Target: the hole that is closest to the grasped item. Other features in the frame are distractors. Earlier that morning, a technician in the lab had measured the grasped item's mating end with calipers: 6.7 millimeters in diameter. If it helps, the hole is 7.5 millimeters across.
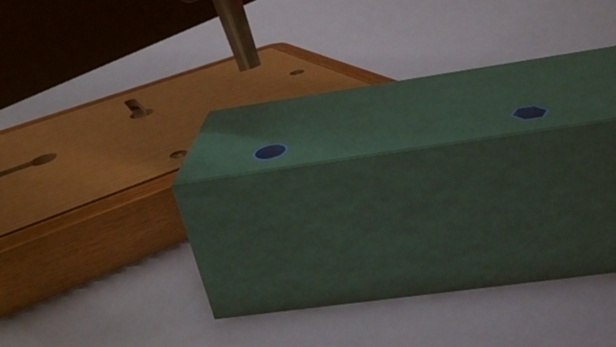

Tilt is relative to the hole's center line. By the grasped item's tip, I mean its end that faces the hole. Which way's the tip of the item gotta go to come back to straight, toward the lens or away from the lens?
Away
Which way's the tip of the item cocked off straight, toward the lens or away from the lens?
Toward
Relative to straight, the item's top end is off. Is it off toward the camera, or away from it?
away
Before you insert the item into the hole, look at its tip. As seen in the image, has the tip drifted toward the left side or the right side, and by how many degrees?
The right side, 6 degrees
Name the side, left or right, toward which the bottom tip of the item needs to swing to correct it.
left
